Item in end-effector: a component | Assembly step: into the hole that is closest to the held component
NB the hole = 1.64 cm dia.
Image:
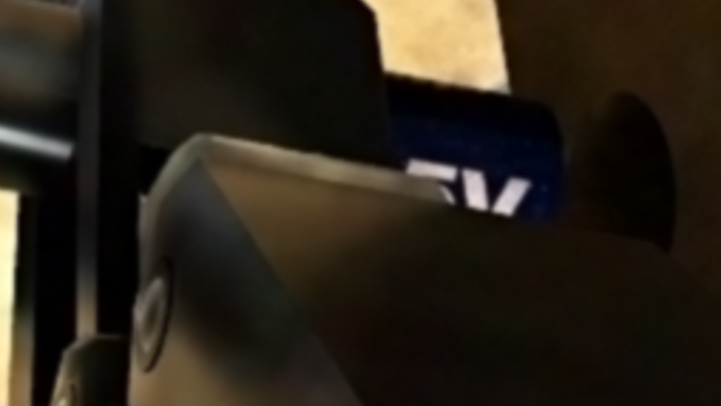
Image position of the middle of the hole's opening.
(618, 198)
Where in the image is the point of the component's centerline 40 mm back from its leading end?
(37, 97)
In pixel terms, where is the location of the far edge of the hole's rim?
(565, 196)
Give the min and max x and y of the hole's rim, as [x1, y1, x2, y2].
[566, 91, 676, 306]
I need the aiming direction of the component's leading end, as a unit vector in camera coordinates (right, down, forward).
[0.94, 0.22, 0.27]
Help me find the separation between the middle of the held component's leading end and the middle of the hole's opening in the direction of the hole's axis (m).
0.0049 m
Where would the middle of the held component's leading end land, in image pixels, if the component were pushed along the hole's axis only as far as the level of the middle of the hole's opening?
(584, 190)
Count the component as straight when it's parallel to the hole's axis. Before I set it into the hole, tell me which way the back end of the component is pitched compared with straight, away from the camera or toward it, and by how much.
Away from the camera by 6°
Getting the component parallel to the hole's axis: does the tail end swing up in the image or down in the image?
down
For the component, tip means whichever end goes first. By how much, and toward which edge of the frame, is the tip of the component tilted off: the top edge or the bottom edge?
8° toward the bottom edge
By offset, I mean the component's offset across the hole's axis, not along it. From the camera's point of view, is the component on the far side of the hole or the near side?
The far side
